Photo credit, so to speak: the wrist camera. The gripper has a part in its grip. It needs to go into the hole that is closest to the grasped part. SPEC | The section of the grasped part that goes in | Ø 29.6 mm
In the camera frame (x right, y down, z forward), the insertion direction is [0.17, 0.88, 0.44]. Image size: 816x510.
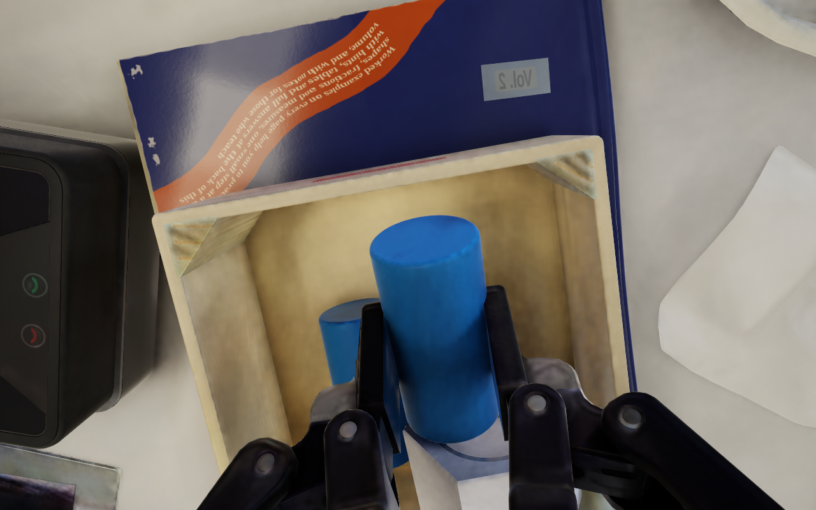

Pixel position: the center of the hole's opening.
(489, 414)
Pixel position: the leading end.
(453, 409)
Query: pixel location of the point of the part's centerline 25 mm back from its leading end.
(441, 344)
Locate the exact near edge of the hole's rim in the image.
(497, 457)
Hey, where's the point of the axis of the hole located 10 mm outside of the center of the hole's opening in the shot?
(485, 388)
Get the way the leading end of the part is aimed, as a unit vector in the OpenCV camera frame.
[0.17, 0.88, 0.45]
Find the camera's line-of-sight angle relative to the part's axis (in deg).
48
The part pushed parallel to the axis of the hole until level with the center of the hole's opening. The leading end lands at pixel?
(453, 411)
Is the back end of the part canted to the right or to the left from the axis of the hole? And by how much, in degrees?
0°
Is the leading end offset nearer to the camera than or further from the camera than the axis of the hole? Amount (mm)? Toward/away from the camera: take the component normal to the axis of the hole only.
3.0 mm further
